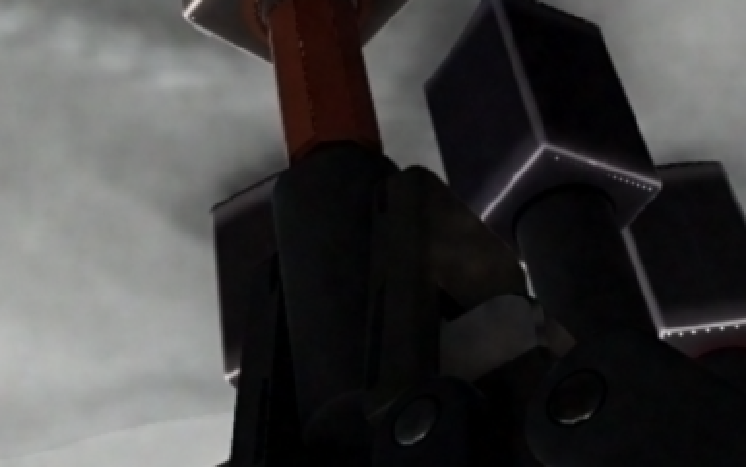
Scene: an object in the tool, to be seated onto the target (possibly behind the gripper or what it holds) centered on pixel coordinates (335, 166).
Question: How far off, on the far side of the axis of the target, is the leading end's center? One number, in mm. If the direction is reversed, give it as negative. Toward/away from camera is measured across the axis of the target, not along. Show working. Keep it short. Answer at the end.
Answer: Leading end at x=338, y=190, target at x=335, y=166
Gap along the axis ≈ 1.4 mm
Pushed straight on, it lands at x=337, y=182
Its miss has a component of 16.1 px further from the camera
Scale that way ≈ 5.49 px/mm
Offset = 16.1 / 5.49 = 2.9 mm
So: 2.9
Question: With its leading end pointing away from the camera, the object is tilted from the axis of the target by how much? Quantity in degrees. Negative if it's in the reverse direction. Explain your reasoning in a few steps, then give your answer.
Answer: If it were straight, the object would be seen about 47° from end-on
It's seen about 50° from end-on
Its tail end leans 50 - 47 = 3° further from the camera, so its leading end points nearer to the camera
So: -3
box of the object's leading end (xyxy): [271, 144, 404, 233]
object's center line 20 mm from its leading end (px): x=360, y=319
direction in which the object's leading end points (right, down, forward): [-0.15, -0.70, 0.70]
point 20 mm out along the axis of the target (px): x=357, y=289
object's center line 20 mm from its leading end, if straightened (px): x=359, y=314
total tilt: 3°
